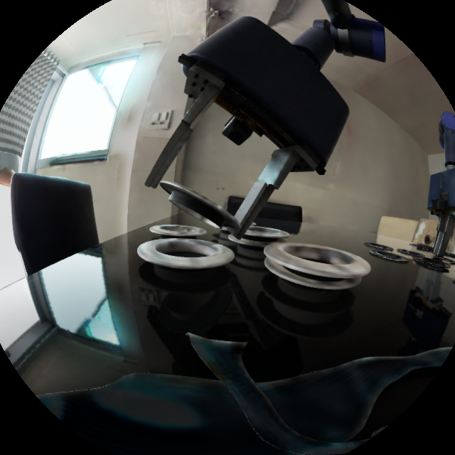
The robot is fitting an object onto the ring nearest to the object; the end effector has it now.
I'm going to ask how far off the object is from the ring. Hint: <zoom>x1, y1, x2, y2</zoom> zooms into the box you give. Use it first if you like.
<zoom>100, 150, 260, 310</zoom>
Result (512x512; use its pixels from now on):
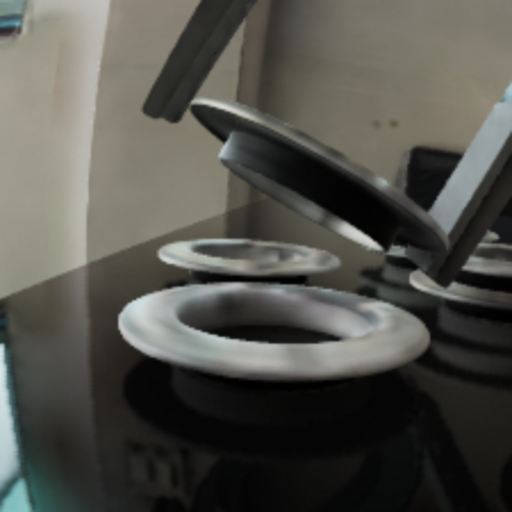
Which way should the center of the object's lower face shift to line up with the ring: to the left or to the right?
left
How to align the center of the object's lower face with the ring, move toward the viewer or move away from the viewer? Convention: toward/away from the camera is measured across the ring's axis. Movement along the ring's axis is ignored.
toward
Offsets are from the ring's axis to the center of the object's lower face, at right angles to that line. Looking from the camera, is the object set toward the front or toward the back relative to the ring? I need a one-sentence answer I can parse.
It is set toward the back.
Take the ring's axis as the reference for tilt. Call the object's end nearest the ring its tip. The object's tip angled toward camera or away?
toward
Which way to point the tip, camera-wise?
Away from the camera.
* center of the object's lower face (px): (301, 207)
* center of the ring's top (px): (275, 310)
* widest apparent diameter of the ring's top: 300 px
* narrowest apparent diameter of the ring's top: 79 px
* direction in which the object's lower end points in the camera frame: [-0.47, 0.88, -0.11]
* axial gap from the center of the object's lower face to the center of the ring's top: 21.6 mm
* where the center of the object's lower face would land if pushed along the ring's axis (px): (295, 301)
